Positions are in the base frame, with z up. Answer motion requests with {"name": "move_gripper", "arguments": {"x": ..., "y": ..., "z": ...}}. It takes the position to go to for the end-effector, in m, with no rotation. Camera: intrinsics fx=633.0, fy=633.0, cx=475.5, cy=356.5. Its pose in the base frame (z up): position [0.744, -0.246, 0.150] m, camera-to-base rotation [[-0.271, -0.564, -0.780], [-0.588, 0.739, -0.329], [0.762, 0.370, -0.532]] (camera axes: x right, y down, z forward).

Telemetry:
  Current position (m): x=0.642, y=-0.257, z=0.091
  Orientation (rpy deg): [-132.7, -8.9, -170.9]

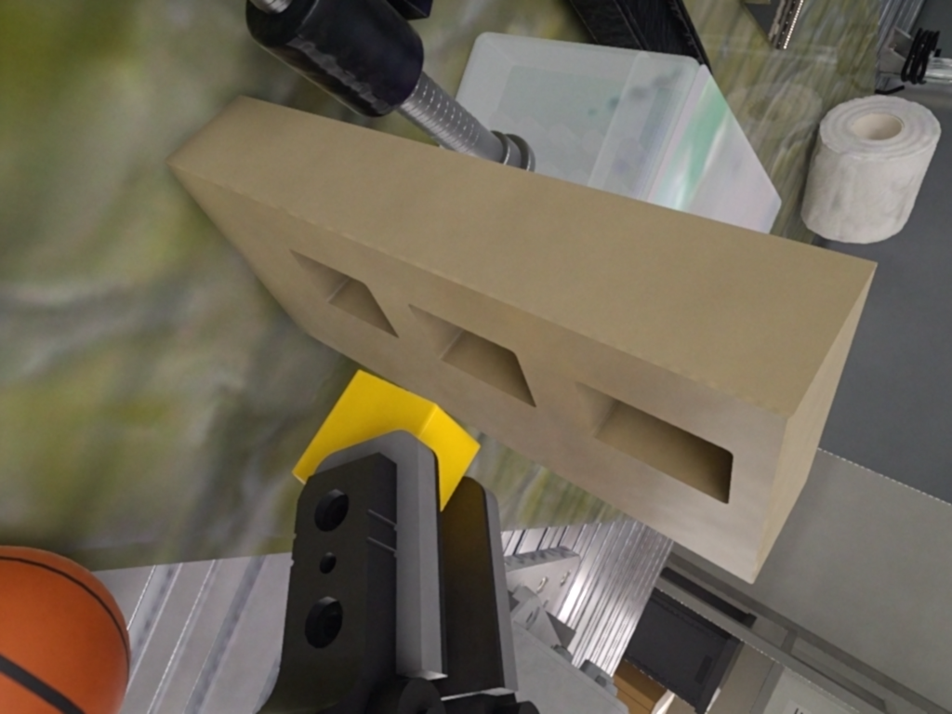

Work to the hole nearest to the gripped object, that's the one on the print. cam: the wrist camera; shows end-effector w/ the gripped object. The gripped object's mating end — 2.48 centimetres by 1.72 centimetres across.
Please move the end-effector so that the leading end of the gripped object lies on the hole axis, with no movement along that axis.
{"name": "move_gripper", "arguments": {"x": 0.640, "y": -0.257, "z": 0.092}}
